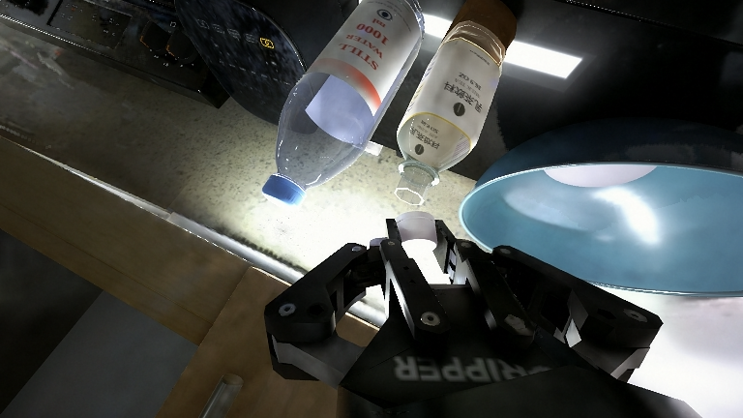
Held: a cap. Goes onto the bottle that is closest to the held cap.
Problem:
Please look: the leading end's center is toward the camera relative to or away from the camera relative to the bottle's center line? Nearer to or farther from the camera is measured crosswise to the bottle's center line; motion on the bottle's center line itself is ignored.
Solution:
Away
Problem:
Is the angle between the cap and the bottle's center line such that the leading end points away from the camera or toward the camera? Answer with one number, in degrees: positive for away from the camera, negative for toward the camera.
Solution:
13
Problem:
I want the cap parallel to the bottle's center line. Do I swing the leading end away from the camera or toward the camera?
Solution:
Toward
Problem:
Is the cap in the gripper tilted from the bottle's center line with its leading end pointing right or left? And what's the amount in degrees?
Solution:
Left, 23°
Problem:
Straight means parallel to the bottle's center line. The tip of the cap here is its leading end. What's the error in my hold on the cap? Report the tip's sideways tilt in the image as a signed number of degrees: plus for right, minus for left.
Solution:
-23°
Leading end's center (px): [413, 221]
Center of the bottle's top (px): [408, 196]
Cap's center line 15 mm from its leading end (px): [415, 240]
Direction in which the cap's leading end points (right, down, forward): [0.01, -0.84, 0.54]
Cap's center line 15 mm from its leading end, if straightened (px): [406, 240]
